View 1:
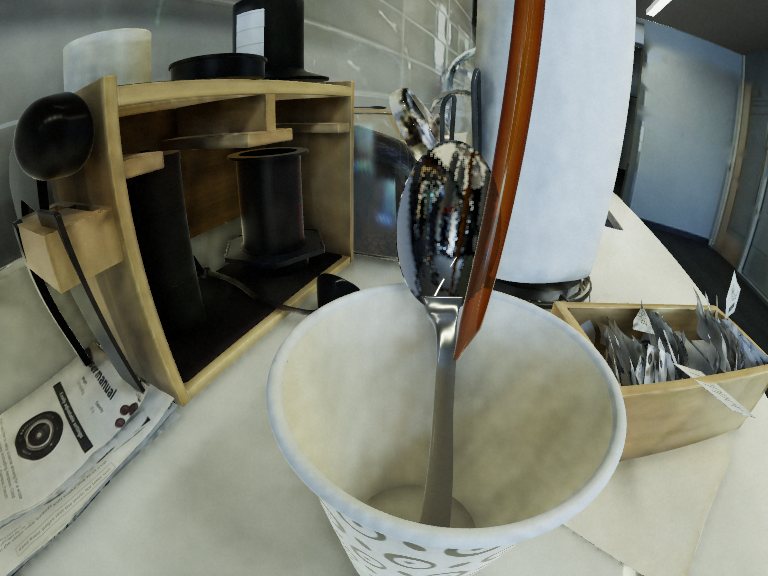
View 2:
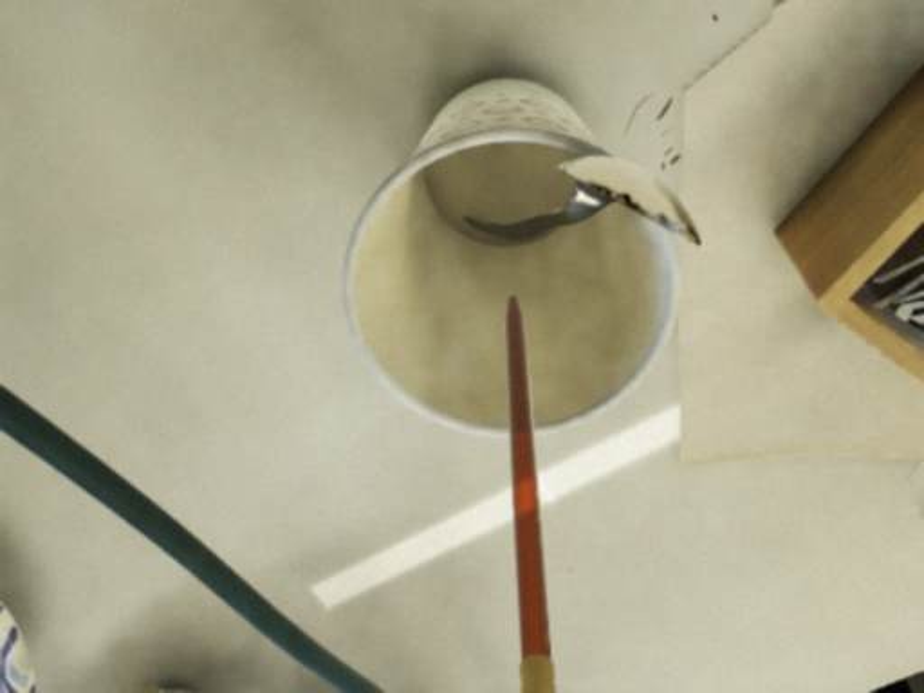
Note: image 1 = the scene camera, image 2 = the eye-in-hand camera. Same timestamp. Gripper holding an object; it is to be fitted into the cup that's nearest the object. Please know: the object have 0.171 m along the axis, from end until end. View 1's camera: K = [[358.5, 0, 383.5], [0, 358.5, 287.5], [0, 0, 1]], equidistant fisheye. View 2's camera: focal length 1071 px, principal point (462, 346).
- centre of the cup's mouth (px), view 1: (455, 365)
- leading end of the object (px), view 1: (457, 358)
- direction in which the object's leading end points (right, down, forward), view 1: [-0.08, 0.85, 0.51]
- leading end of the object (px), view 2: (512, 298)
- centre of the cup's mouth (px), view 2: (511, 295)
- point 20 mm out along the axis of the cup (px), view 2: (512, 329)
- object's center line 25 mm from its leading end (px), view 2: (515, 347)
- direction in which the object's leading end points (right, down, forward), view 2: [0.01, -0.51, 0.86]
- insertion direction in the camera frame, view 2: [0.03, -0.46, 0.89]
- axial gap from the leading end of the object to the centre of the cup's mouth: 2 mm
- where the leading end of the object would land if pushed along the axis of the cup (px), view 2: (512, 295)
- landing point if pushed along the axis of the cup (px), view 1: (456, 364)

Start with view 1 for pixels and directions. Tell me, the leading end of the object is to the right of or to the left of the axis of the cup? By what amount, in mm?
0 mm

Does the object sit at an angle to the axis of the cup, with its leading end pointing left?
yes

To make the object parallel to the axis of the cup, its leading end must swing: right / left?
right

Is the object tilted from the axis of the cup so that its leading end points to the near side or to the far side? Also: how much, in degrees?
far side, 1.5°

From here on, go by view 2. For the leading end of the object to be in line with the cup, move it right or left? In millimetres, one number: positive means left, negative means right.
0

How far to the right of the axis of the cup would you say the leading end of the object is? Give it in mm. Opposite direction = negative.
0
